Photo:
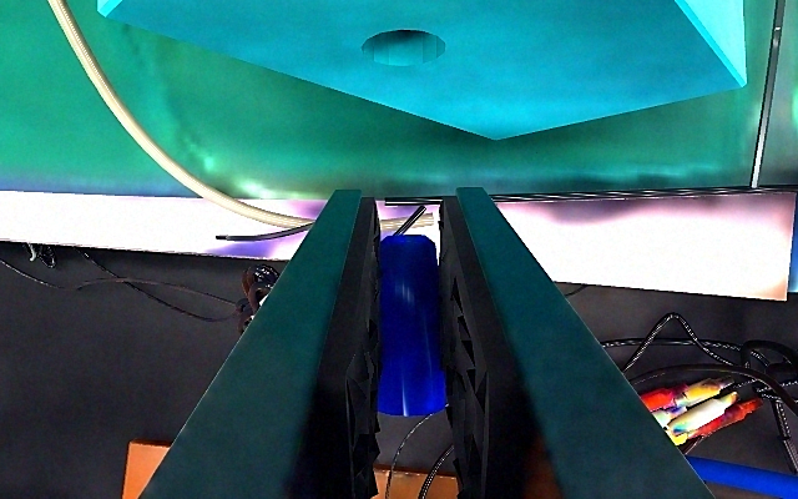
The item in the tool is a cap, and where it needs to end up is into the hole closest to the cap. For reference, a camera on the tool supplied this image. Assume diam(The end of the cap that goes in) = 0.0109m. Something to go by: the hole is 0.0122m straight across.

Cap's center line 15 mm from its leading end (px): (408, 332)
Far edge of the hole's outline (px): (403, 66)
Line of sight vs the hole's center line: 67 degrees
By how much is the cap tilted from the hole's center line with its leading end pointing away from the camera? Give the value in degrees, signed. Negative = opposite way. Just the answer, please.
-1
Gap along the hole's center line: 26.2 mm
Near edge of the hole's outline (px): (403, 29)
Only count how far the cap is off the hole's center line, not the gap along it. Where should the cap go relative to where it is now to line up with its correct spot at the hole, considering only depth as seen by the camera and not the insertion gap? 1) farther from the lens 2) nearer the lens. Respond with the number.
2
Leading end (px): (406, 235)
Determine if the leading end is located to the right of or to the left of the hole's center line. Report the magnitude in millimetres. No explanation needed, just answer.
0.1 mm left
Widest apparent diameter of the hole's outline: 84 px
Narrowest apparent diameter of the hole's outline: 36 px
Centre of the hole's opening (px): (403, 49)
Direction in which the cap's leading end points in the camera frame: [-0.02, -1.00, 0.02]
